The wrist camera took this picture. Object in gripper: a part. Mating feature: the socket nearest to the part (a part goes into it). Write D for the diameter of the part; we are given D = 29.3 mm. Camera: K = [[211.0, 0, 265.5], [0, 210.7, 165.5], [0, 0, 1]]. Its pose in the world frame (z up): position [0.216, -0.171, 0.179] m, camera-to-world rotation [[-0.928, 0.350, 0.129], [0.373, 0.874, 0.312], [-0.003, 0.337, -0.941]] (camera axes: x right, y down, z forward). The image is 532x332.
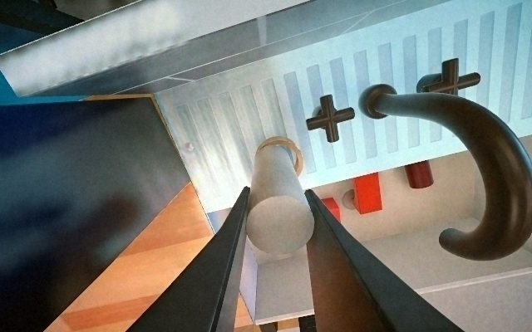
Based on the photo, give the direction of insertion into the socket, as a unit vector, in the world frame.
[0.00, 0.00, -1.00]

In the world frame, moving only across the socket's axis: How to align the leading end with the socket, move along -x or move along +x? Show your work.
Move right ≈ 5.3 mm, along [-0.97, 0.25, 0.00]
Move farther from the camera ≈ 2.3 mm, along [0.25, 0.97, 0.00]
x: 5.3 × -0.97 + 2.3 × 0.25 = -4.6 mm
=> -x

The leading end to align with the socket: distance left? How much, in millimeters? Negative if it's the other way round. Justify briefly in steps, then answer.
Leading end at x=272, y=162, socket at x=278, y=164
Gap along the axis ≈ 0.3 mm
Pushed straight in, it lands at x=272, y=162
Its miss has a component of 6.5 px left
Scale that way ≈ 1.22 px/mm
Offset = 6.5 / 1.22 = 5.3 mm
=> -5.3

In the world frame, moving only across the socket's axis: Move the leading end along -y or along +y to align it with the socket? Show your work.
Move right ≈ 5.3 mm, along [-0.97, 0.25, 0.00]
Move farther from the camera ≈ 2.3 mm, along [0.25, 0.97, 0.00]
y: 5.3 × 0.25 + 2.3 × 0.97 = 3.6 mm
=> +y

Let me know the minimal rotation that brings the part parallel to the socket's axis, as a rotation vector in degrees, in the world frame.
[0, 1, 0]
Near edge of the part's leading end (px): x=269, y=145
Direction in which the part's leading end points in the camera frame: [-0.01, -0.32, 0.95]
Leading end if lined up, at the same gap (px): x=278, y=164
